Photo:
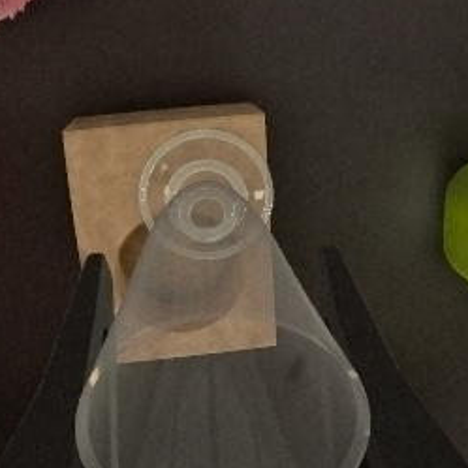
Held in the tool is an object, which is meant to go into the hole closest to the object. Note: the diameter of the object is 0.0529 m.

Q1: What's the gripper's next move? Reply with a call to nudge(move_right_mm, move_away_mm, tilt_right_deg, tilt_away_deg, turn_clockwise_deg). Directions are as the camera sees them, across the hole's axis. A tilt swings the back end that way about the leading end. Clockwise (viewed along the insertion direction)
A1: nudge(-15.7, 31.2, 3, 1, 0)
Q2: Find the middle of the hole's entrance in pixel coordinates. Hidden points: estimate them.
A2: (180, 274)
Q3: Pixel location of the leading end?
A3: (206, 195)
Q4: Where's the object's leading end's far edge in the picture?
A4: (216, 258)
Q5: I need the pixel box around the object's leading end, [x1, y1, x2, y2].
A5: [137, 127, 274, 259]
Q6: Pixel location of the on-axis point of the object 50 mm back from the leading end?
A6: (209, 238)
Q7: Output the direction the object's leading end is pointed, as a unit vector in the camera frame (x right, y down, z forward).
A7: [-0.13, -0.28, 0.95]
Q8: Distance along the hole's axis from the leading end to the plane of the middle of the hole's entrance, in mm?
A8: 1.8 mm
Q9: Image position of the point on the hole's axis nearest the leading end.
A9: (180, 275)
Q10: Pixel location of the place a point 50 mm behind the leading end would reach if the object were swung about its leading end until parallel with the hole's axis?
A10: (218, 237)
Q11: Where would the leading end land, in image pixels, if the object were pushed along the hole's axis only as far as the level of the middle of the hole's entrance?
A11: (205, 193)
